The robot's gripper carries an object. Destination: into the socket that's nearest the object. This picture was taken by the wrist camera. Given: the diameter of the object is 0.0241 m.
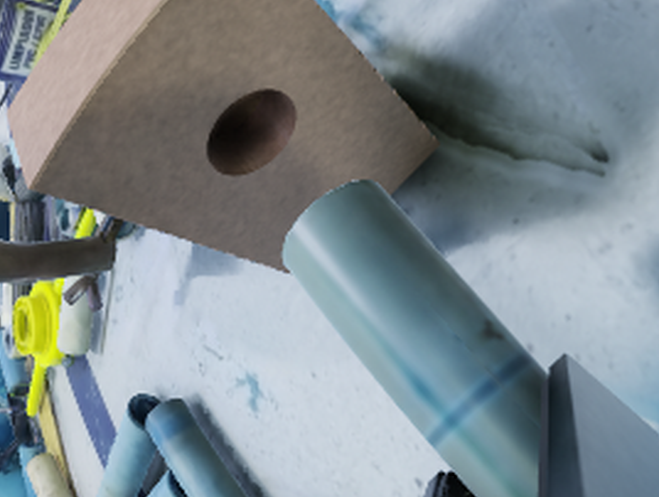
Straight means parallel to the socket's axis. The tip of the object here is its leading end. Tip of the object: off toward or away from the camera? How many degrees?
Toward, 6°
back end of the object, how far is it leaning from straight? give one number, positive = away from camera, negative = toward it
+6°
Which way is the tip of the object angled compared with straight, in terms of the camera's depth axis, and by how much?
Toward the camera, 6°
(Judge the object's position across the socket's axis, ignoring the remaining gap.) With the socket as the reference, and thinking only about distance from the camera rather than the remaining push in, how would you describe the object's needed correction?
Further from the camera
